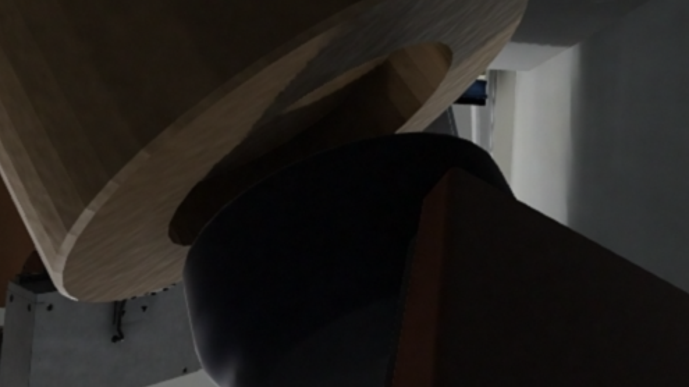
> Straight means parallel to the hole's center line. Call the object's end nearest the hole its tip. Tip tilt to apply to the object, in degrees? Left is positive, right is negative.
+12°

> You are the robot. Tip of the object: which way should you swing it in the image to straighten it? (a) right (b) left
b

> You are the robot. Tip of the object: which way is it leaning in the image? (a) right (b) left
a

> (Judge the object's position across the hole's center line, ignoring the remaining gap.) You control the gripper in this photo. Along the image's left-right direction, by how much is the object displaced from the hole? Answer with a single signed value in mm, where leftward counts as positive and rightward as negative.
+2.4 mm

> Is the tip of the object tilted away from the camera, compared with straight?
Yes

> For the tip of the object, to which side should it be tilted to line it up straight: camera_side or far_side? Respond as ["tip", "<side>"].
["tip", "camera_side"]
